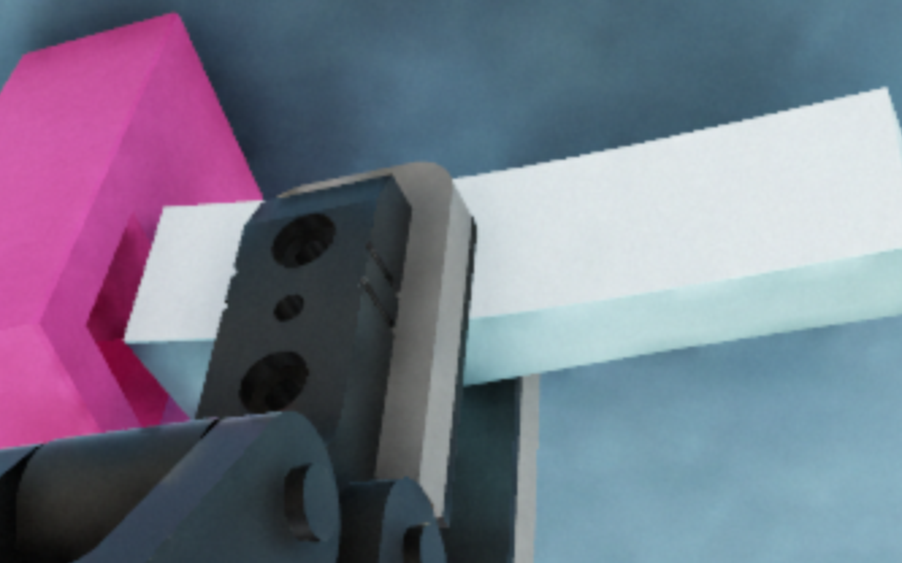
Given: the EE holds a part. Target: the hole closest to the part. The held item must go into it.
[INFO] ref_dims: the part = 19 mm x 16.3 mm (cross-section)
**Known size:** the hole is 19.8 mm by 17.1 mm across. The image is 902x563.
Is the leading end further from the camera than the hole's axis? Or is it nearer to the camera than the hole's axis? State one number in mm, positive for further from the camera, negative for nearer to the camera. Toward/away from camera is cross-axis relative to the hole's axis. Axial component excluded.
6
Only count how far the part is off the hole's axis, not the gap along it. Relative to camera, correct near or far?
Near
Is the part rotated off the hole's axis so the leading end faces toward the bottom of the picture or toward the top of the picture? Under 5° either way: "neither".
neither
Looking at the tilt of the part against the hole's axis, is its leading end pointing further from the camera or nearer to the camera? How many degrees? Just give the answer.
further, 7°
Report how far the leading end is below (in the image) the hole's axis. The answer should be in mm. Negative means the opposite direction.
0
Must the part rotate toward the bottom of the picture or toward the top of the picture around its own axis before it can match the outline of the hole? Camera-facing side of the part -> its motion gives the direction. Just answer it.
up
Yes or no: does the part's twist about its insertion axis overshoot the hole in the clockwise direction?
No
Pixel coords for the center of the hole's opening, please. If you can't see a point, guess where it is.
[142, 324]
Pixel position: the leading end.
[181, 316]
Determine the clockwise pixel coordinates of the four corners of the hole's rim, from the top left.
[132, 209], [191, 324], [152, 446], [85, 325]
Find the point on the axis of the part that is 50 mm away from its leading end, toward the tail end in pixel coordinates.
[617, 235]
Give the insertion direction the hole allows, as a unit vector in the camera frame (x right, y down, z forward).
[-0.91, 0.23, 0.35]
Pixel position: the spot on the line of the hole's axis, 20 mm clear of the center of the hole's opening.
[312, 291]
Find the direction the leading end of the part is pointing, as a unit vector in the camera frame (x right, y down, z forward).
[-0.86, 0.23, 0.46]
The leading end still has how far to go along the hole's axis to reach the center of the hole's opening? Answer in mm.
2 mm
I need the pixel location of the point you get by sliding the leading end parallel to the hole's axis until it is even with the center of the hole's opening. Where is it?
[166, 319]
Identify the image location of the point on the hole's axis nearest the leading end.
[157, 321]
